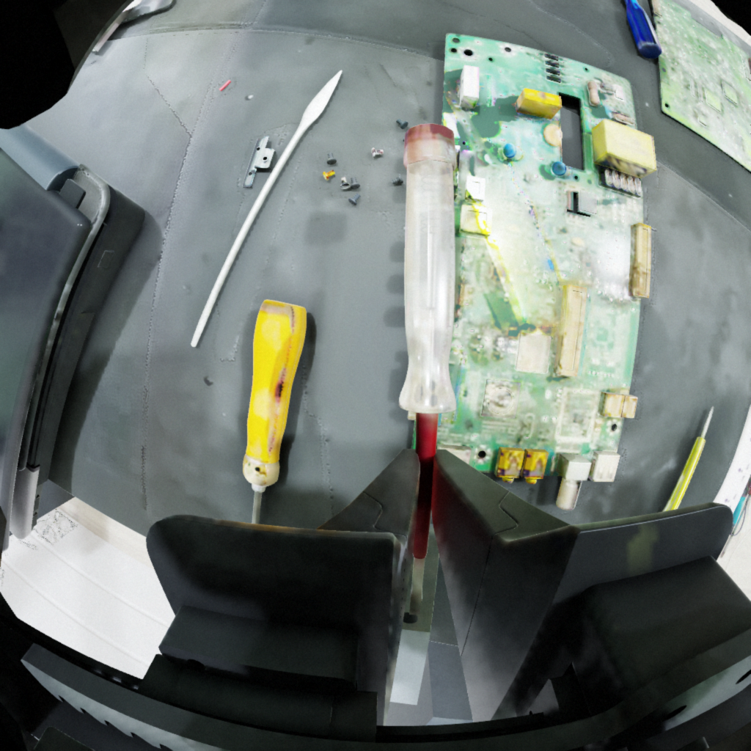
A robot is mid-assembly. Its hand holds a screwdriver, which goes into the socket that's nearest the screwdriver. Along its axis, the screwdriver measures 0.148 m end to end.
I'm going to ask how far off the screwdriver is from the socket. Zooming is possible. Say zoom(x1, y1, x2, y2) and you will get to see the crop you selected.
zoom(350, 540, 470, 660)
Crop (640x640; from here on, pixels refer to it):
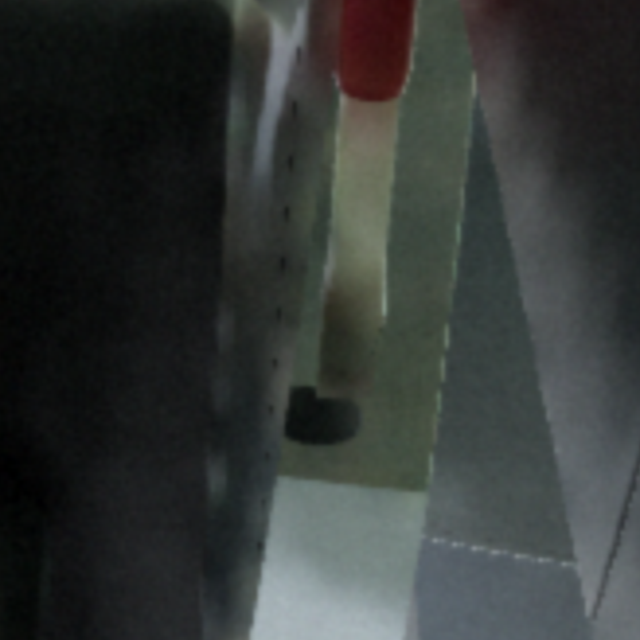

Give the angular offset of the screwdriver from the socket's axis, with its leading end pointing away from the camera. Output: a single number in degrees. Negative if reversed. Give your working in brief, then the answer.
If it were straight, the screwdriver would be seen about 47° from end-on
It's seen about 52° from end-on
Its rear end leans 52 - 47 = 5° further from the camera, so its leading end points nearer to the camera
Answer: -5
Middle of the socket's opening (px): (313, 415)
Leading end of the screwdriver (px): (344, 396)
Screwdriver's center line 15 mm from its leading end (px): (362, 196)
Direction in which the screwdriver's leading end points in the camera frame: [-0.03, 1.00, 0.05]
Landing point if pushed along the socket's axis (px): (341, 417)
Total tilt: 5 degrees
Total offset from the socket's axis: 1.7 mm
